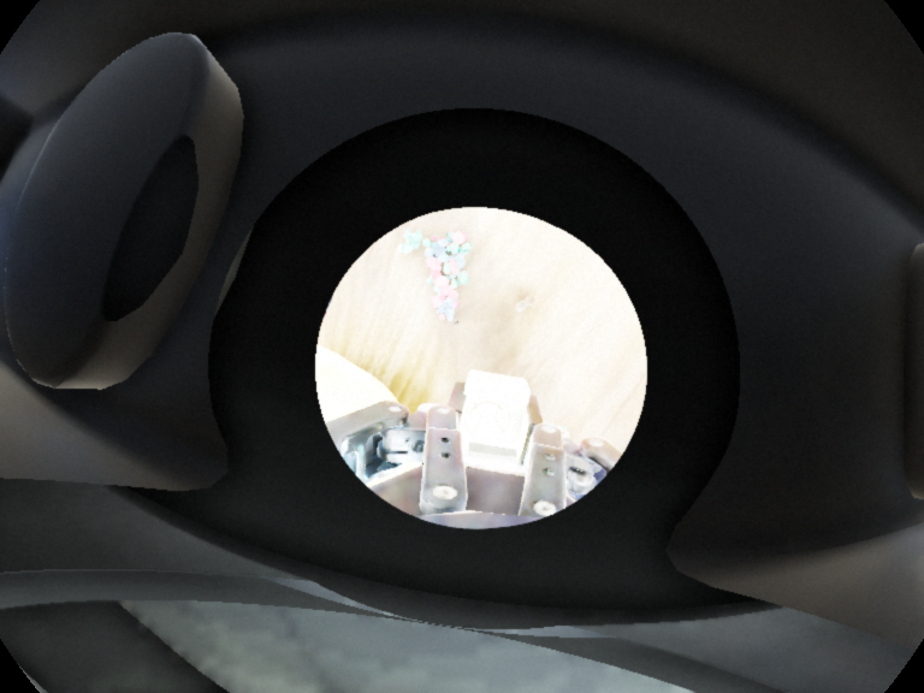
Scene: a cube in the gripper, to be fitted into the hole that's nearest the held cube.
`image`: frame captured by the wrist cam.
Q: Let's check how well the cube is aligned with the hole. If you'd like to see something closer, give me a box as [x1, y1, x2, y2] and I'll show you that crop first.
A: [370, 310, 550, 490]
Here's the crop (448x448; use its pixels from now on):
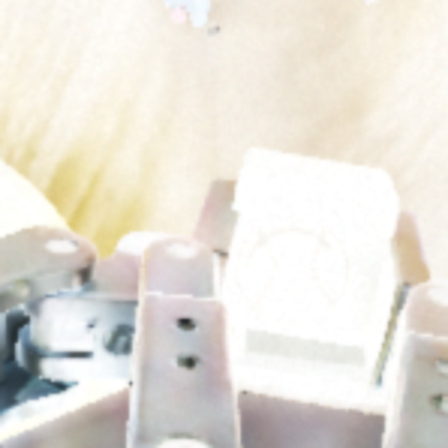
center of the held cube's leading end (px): x=292, y=311
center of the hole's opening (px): x=312, y=334
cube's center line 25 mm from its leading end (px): x=314, y=195
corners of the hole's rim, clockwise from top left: x=248, y=296, x=389, y=313, x=386, y=377, x=223, y=357
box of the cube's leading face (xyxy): [212, 276, 369, 351]
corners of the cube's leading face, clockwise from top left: x=226, y=276, x=361, y=299, x=369, y=351, x=212, y=324
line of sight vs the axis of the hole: 65°
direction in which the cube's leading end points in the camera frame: [-0.16, 0.98, 0.12]
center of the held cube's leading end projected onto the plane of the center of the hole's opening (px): x=289, y=345

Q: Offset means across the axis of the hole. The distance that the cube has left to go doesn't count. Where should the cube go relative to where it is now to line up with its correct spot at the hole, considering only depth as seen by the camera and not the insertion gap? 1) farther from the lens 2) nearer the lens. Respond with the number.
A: 1

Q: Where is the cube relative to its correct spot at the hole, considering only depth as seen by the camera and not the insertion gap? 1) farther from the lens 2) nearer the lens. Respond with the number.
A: 2

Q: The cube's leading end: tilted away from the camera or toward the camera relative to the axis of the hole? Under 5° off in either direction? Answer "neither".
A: neither

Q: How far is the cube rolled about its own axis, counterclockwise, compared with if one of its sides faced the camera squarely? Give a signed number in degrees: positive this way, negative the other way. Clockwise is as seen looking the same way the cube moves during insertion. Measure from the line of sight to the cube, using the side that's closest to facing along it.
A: 3

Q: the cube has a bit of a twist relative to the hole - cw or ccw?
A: ccw

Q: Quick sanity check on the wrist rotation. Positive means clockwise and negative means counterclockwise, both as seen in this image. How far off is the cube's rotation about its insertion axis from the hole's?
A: -5°

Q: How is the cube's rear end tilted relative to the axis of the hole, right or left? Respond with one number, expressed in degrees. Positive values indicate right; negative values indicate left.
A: 5

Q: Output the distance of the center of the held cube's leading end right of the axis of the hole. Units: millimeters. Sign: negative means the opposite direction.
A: -4.7
